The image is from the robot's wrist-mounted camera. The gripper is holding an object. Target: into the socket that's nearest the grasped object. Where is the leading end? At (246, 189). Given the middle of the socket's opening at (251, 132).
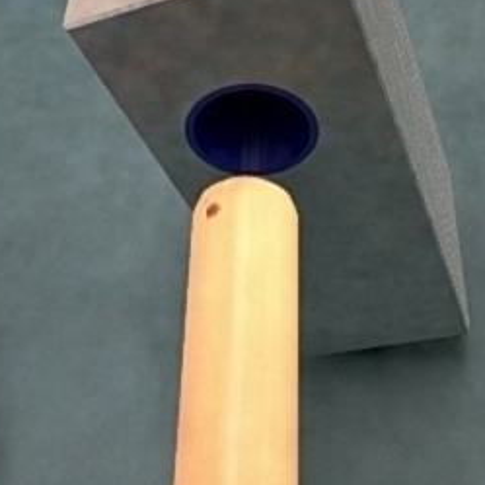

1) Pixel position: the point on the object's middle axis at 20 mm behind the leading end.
(242, 314)
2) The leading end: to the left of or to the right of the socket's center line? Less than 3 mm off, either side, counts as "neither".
neither
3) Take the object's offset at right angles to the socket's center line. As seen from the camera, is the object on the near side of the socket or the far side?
near
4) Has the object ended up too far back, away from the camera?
No
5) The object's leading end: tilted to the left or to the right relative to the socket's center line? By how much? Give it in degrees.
0°
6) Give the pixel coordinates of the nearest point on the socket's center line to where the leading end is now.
(248, 212)
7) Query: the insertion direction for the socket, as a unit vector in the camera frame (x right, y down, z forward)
[0.05, -0.82, 0.57]
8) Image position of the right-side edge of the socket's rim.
(310, 134)
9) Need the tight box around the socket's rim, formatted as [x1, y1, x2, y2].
[193, 89, 310, 170]
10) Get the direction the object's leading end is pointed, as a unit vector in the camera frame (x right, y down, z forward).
[0.04, -0.87, 0.49]
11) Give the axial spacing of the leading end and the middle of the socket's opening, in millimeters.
16.2
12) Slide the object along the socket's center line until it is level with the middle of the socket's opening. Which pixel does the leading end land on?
(249, 109)
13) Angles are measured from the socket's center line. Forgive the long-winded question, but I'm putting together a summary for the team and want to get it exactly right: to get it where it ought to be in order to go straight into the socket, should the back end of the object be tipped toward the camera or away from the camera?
Toward
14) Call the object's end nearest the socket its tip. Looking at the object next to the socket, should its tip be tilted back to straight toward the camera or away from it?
Its tip should be tilted back away from the camera.
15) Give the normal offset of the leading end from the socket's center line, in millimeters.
5.3
